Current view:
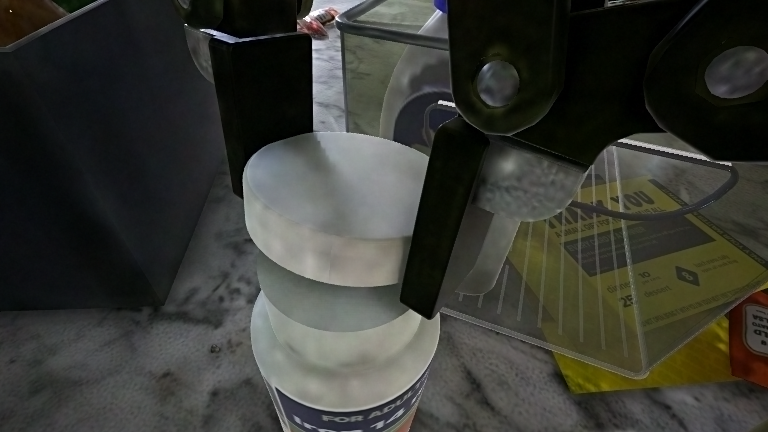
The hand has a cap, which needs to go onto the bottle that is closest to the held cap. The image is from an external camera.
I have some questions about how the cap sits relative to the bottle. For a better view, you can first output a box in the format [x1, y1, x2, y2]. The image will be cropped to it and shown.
[230, 40, 590, 400]
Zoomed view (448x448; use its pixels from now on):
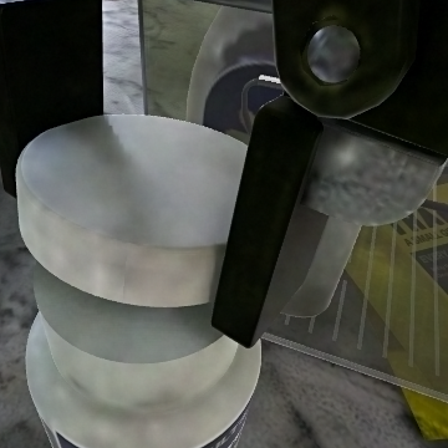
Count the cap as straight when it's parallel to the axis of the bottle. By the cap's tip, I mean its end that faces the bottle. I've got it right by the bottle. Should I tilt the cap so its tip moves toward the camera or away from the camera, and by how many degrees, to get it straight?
Tip away from the camera, 9°
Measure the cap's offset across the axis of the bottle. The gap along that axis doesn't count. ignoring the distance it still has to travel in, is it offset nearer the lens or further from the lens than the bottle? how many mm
further from the lens, 6 mm
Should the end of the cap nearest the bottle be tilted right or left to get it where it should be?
right
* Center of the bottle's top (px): (145,264)
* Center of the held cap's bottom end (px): (151,217)
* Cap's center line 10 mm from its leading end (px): (158,170)
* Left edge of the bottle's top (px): (34,266)
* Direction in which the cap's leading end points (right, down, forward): [-0.16, 0.82, 0.56]
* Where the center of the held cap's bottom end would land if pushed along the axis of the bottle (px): (151,243)
